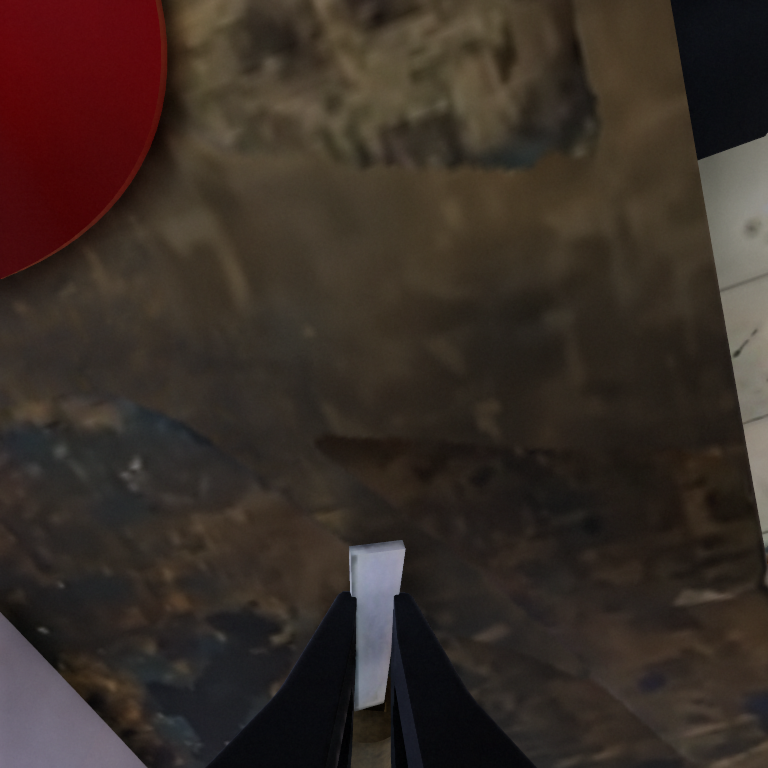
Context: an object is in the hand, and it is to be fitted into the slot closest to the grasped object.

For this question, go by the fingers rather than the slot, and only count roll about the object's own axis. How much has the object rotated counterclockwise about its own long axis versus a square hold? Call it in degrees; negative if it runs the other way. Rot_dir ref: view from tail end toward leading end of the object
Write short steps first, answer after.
Across its leading end, its midline runs from (353, 706) to (382, 701)
Square in the fingers, that would run from (353, 703) to (382, 704)
So it's rolled about 11° counterclockwise
So: +11

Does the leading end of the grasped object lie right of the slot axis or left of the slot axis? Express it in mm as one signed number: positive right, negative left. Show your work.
Leading end at (368, 704), slot at (364, 702)
Gap along the axis ≈ 1.7 mm
Pushed straight in, it lands at (367, 710)
Its miss has a component of 3.3 px right
Scale that way ≈ 5.08 px/mm
Offset = 3.3 / 5.08 = 0.6 mm
So: +0.6

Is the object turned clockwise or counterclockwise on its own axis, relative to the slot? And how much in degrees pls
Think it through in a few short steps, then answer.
Across its leading end, its midline runs from (353, 706) to (382, 701)
Matched to the slot, that would run from (353, 703) to (382, 704)
So it's rolled about 12° counterclockwise
So: counterclockwise, 12°

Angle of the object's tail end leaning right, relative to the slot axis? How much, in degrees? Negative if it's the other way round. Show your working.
Leading end at (368, 704)
30 mm back along its center line: (374, 582)
If it were straight, that would be at (384, 580)
The difference has a component of 9.5 px left
At about 5.71 px/mm, that's 9.5 / 5.71 = 1.7 mm
Its tail end leans asin(1.7 / 30) = 3° that way, so its leading end points right
So: -3

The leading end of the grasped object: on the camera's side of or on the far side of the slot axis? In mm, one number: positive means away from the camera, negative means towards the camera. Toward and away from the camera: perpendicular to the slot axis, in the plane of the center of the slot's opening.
-1.6

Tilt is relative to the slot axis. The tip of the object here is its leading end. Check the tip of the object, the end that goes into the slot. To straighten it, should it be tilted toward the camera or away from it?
Toward the camera

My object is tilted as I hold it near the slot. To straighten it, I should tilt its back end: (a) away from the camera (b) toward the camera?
a
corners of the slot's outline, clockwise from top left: (343, 694), (386, 697), (386, 711), (342, 708)
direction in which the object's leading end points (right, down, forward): [-0.05, 0.92, 0.38]
